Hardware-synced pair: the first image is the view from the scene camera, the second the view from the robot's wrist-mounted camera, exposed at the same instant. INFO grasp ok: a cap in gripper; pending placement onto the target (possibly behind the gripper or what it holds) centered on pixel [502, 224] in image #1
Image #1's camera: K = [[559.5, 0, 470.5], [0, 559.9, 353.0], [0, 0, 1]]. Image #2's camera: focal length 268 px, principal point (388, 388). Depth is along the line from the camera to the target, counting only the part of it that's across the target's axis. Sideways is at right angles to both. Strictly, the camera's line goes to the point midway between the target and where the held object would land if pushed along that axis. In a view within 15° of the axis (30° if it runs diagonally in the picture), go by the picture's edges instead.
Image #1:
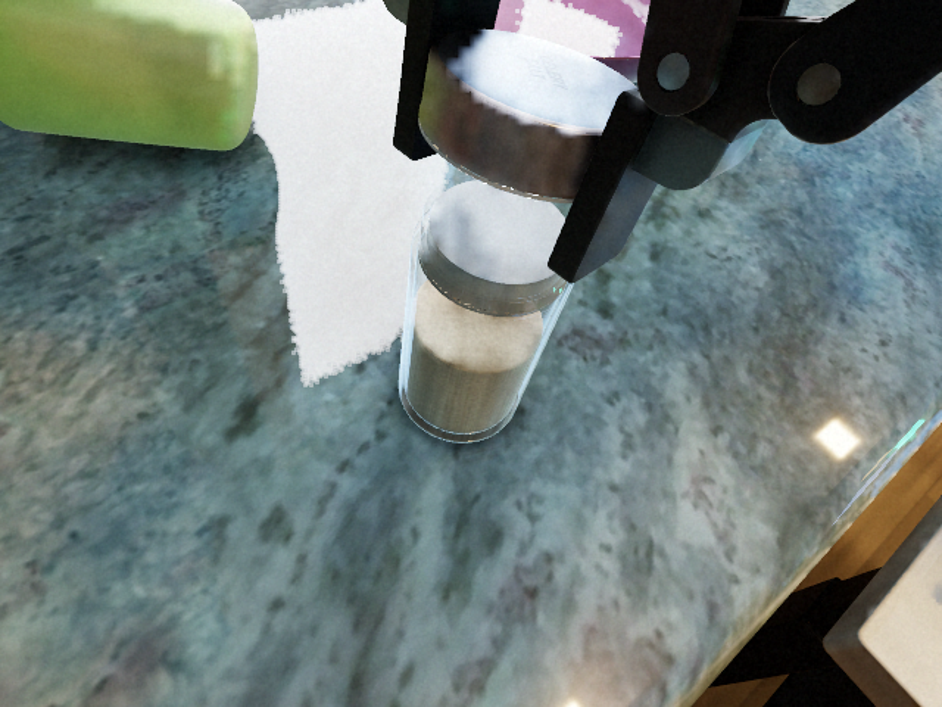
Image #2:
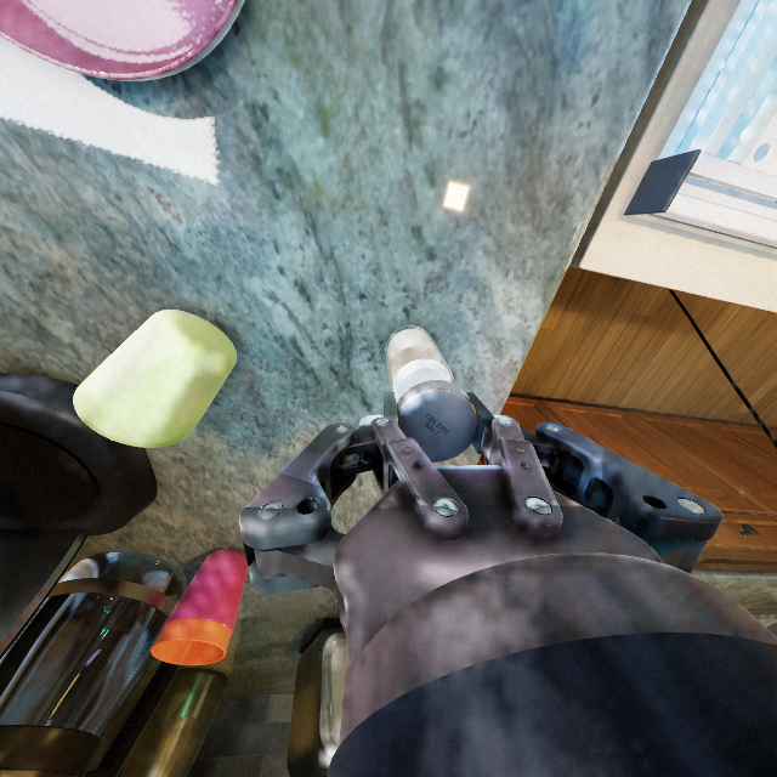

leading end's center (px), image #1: (524, 143)
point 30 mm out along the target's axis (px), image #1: (532, 115)
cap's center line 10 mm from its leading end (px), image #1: (538, 97)
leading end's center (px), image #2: (432, 415)
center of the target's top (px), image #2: (425, 394)
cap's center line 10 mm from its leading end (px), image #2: (435, 423)
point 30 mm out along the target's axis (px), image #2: (434, 422)
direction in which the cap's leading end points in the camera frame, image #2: [-0.01, -0.35, 0.94]
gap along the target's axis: 24 mm
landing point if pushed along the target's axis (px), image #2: (425, 394)
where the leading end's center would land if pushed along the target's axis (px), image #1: (502, 225)
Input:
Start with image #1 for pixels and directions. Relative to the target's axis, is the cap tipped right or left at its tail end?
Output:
right
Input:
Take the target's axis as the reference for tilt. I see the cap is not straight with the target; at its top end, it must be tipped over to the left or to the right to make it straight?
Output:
It must be tipped to the left.
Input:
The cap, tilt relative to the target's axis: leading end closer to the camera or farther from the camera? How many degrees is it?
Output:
closer, 9.9°
